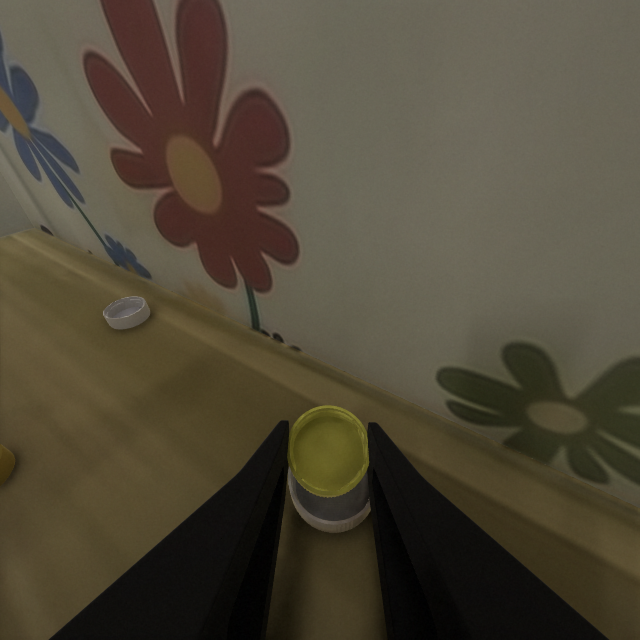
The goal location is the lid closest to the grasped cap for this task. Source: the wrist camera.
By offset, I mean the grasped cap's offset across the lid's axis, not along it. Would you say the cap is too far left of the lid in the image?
Yes
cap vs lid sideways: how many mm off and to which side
2 mm, left
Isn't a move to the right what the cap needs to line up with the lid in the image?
Yes
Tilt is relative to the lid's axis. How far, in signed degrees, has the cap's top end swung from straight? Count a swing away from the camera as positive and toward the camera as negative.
-16°
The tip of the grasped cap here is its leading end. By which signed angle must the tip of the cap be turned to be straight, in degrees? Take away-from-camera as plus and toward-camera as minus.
-16°
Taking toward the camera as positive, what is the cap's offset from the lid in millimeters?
3 mm
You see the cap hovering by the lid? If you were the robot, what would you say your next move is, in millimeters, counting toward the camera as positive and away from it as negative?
-3 mm
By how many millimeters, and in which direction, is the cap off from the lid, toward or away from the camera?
3 mm toward the camera
